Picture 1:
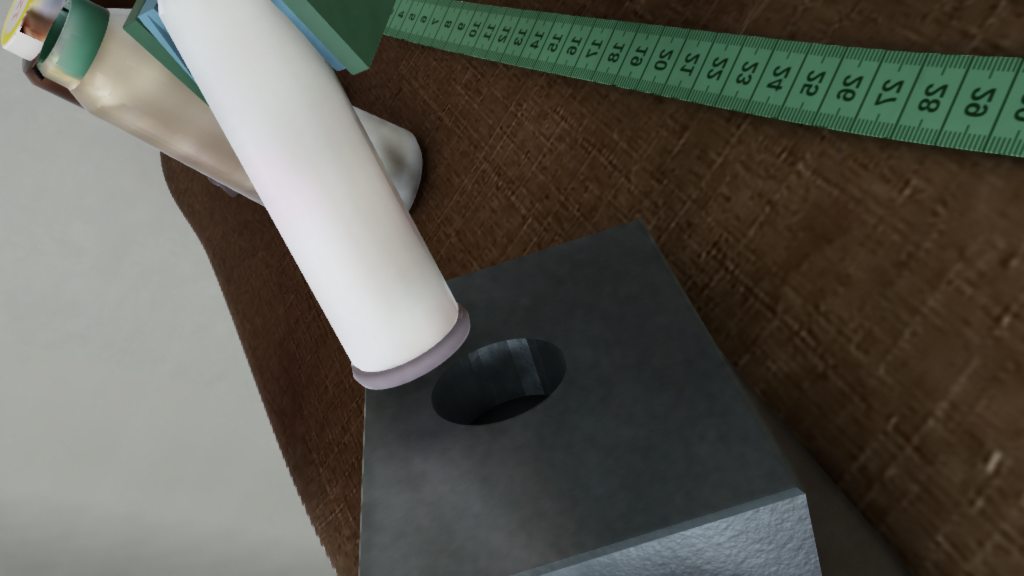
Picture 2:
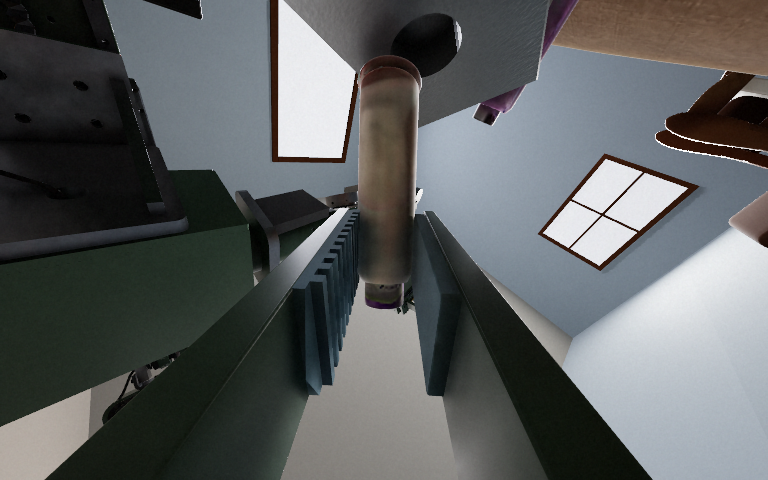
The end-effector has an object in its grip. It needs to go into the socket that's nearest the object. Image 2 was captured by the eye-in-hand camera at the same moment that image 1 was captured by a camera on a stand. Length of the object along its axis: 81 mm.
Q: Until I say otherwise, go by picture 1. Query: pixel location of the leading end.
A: (414, 350)
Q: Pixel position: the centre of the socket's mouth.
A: (498, 379)
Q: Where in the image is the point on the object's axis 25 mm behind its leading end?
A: (347, 231)
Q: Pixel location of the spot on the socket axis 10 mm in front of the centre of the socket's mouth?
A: (481, 332)
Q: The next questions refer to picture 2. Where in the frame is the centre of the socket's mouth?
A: (424, 50)
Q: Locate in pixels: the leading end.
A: (389, 81)
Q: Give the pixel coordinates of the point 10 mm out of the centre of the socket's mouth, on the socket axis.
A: (428, 78)
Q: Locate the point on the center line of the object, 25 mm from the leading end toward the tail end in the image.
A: (387, 149)
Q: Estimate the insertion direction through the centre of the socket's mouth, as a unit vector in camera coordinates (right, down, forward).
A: [-0.13, -0.99, 0.03]
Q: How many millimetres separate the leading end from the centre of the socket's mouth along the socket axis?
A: 8.0 mm
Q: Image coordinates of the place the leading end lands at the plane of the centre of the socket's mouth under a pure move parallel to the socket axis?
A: (387, 60)
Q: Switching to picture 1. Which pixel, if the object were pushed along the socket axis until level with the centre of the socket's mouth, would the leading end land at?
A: (428, 385)
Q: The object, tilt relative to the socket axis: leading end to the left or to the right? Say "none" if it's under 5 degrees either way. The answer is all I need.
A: right
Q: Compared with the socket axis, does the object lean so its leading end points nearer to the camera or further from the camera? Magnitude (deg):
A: 5 degrees nearer
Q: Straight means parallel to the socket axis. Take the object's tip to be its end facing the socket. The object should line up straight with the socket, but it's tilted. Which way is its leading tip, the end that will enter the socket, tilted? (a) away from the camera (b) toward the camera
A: b
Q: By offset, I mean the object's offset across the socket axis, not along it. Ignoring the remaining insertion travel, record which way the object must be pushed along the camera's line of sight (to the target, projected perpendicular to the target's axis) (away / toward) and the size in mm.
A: Toward, 6.7 mm
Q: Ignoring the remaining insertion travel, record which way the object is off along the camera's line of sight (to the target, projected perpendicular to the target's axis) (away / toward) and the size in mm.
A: Away, 6.7 mm
